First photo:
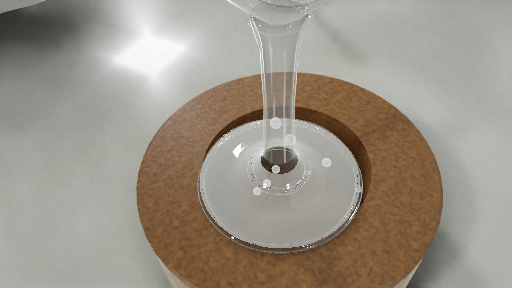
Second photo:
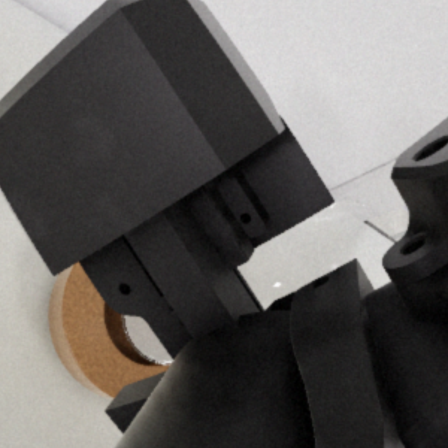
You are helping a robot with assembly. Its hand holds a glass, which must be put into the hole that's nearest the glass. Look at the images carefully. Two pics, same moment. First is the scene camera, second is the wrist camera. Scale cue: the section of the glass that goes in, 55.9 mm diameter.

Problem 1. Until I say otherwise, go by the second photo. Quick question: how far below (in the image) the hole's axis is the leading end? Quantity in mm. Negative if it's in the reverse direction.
2.8

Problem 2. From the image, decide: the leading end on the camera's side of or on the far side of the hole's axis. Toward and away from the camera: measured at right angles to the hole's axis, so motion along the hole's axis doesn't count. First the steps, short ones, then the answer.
The second photo: leading end at (166, 316), hole at (153, 314)
The first photo: leading end at (279, 179), hole at (285, 163)
Let g be the gap along the axis, d the offset away from the second photo's camera, and s the offset downward in the second photo
s ≈ 2.8 mm
In the second photo it looks 6.6 mm out along the axis: 0.46 g + 0.89 d - 0.01 s = 6.6
In the first photo it looks -5.7 mm out along the axis: 0.63 g - 0.78 d - 0.06 s = -5.7
Solving: g = 0.3 mm, d = 7.3 mm
So: Far side
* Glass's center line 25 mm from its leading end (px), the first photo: (279, 129)
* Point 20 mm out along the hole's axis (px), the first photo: (285, 123)
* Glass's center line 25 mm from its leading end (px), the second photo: (188, 312)
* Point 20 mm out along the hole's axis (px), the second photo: (170, 310)
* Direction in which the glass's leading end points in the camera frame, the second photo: [-0.49, 0.40, 0.77]
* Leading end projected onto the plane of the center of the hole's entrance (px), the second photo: (165, 316)
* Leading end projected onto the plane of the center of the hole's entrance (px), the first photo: (279, 180)
